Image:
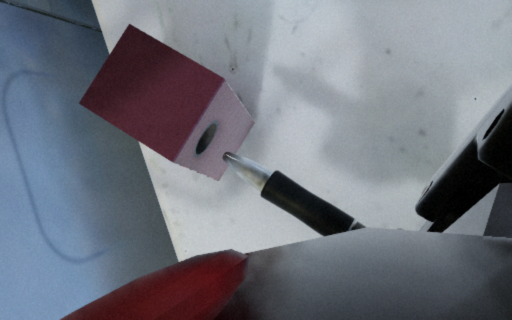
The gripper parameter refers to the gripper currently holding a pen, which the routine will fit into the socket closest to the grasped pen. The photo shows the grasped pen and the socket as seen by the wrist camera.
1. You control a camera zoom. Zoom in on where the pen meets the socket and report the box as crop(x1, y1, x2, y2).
crop(180, 90, 350, 260)
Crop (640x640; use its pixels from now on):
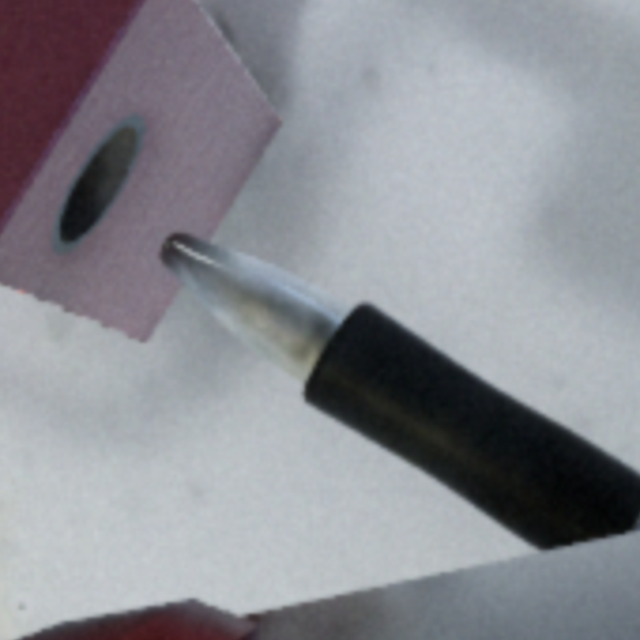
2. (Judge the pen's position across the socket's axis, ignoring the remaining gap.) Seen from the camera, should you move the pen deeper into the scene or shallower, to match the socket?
Deeper
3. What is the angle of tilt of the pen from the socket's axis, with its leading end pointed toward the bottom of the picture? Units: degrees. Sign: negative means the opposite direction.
0
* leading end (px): (166, 244)
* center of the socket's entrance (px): (99, 185)
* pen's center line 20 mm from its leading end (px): (341, 353)
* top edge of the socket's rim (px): (134, 127)
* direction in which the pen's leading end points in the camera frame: [-0.84, -0.52, 0.18]
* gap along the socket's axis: 11 mm
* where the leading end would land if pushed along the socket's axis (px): (70, 185)
